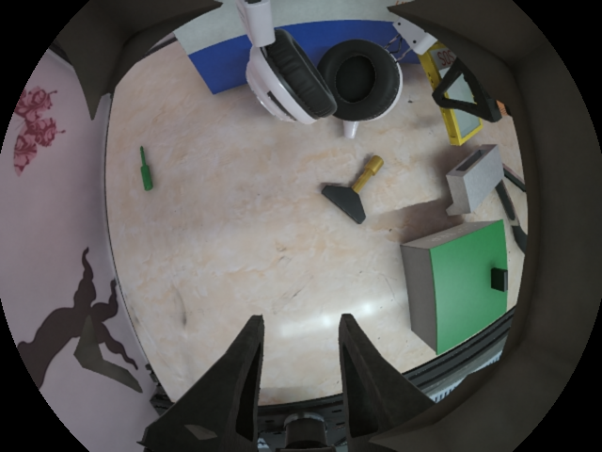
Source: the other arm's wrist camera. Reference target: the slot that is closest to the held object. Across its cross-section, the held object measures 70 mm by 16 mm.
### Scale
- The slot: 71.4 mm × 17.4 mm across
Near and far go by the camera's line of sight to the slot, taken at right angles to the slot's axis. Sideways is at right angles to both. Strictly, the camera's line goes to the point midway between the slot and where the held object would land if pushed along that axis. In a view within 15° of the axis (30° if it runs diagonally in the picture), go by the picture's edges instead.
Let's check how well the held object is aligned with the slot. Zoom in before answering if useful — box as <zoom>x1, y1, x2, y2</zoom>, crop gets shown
<zoom>350, 0, 560, 210</zoom>
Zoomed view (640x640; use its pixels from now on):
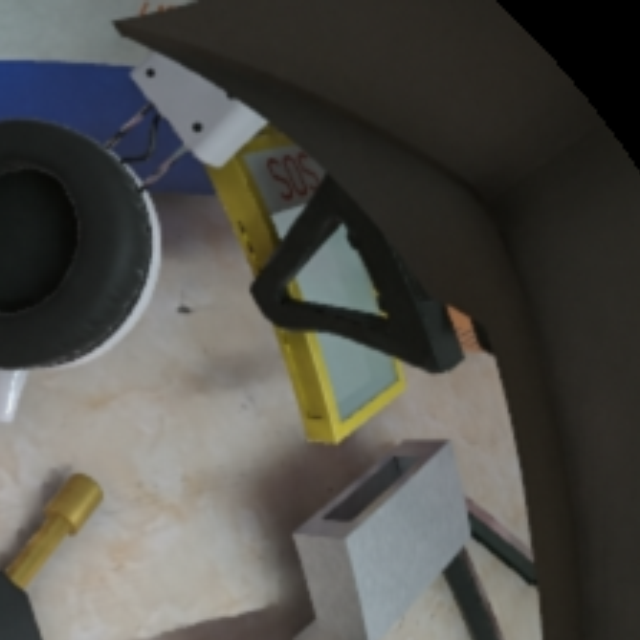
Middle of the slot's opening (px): (375, 486)
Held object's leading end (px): (360, 413)
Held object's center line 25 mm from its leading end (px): (346, 357)
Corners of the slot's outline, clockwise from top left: (320, 519), (394, 456), (422, 456), (351, 522)
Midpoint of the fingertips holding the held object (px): (307, 266)
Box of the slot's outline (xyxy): [320, 456, 422, 522]
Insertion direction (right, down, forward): [0.51, 0.80, 0.31]
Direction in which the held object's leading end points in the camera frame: [0.49, 0.77, 0.41]
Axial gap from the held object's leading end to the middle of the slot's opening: 33 mm
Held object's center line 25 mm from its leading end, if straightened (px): (340, 357)
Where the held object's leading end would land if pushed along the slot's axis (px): (382, 484)
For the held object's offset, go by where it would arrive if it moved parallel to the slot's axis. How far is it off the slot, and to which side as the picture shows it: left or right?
3 mm to the right
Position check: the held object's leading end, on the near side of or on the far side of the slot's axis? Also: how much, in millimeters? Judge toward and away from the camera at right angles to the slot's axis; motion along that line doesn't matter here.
Unclear from this view: somewhere between 7 mm to the near side and 8 mm to the far side. A closer look or another angle would help.
